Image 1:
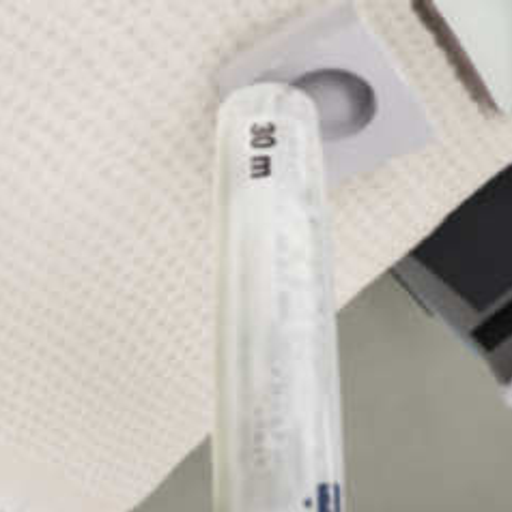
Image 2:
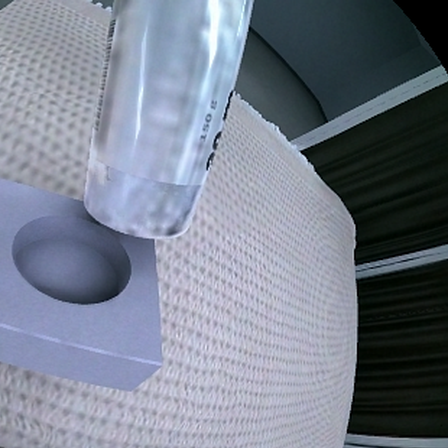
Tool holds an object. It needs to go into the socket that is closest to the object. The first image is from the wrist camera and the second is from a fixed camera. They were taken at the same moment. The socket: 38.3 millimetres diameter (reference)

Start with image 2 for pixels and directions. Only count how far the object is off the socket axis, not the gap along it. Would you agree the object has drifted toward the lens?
No
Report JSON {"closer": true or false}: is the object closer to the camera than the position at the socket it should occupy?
{"closer": false}
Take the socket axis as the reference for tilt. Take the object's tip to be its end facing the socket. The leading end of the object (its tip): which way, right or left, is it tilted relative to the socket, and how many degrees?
Right, 10.4°
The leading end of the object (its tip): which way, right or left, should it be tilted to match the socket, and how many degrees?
Left, 10.4°
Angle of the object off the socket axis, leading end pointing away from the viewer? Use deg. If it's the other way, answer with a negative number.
-6.1
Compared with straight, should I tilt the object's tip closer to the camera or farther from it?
Farther from the camera.
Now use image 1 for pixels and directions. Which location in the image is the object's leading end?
(267,114)
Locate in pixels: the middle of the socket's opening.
(328,106)
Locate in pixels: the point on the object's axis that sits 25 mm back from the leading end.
(268,160)
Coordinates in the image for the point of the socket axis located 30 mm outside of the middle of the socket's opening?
(337,148)
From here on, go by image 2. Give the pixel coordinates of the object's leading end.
(136,212)
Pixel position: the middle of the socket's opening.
(73,253)
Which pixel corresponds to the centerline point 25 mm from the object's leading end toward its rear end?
(153,142)
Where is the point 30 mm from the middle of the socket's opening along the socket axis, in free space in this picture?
(103,168)
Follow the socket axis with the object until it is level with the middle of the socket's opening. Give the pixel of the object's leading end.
(125,234)
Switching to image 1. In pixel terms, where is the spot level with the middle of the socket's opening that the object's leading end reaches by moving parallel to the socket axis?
(266,100)
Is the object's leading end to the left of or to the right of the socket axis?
Left
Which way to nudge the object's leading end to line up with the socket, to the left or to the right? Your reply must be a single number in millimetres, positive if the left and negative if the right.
-24
